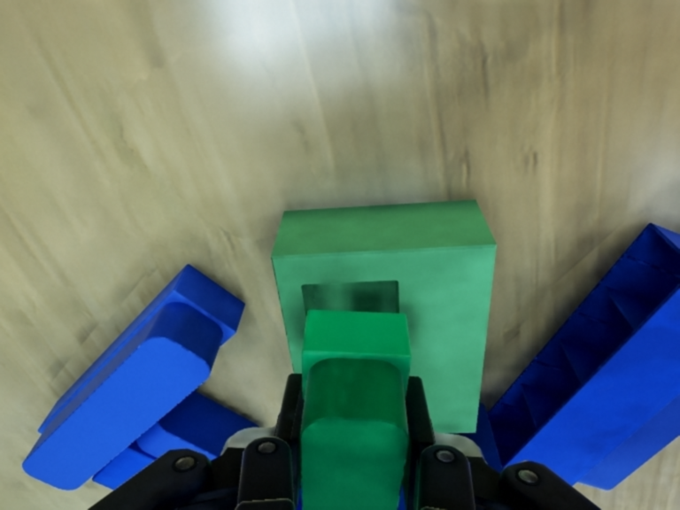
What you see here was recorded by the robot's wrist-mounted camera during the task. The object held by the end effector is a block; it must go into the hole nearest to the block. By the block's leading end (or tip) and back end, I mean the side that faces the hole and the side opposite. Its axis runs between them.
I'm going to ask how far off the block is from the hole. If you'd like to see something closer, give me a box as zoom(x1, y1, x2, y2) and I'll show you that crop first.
zoom(180, 100, 570, 490)
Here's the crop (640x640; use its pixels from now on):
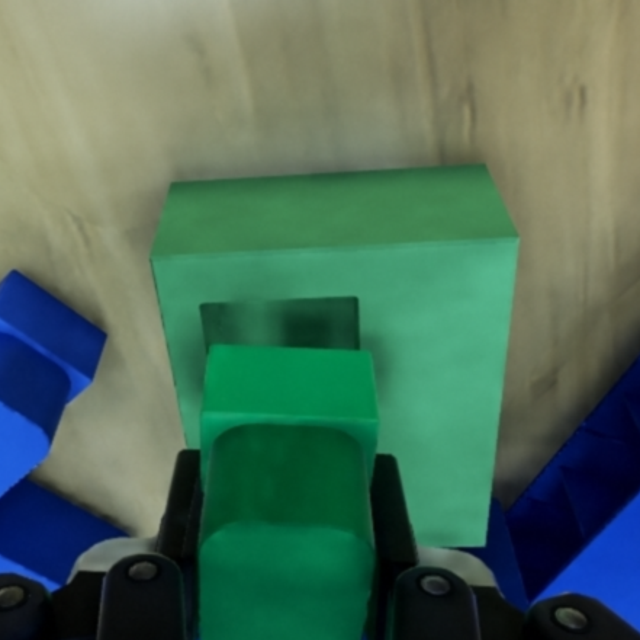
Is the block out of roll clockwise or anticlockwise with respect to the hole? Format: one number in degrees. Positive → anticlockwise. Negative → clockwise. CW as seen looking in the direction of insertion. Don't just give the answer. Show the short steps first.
Across its leading end, its midline runs from (210, 458) to (356, 464)
Matched to the hole, that would run from (211, 464) to (356, 459)
So it's rolled about 6° clockwise
Answer: -6
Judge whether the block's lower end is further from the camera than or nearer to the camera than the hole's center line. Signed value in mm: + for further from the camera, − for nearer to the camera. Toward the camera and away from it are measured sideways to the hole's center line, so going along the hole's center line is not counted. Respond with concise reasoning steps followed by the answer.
Leading end at (283, 461), hole at (288, 413)
Gap along the axis ≈ 16.1 mm
Pushed straight in, it lands at (284, 408)
Its miss has a component of 5.3 px nearer to the camera
Scale that way ≈ 3.16 px/mm
Offset = 5.3 / 3.16 = 1.7 mm
Answer: -1.7
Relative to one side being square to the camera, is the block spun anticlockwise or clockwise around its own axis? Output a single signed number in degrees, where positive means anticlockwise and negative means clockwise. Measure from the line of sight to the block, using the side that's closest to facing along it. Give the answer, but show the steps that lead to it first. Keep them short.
Across its leading end, its midline runs from (210, 458) to (356, 464)
Square to the camera, that would run from (210, 460) to (356, 463)
So it's rolled about 2° clockwise
Answer: -2
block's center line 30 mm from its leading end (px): (281, 588)
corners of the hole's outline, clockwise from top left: (198, 303), (358, 295), (363, 505), (231, 508)
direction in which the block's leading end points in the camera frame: [0.03, -0.54, 0.84]
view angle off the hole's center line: 44°
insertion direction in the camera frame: [0.04, -0.54, 0.84]
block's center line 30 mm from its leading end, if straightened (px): (281, 589)
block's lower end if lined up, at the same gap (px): (287, 467)
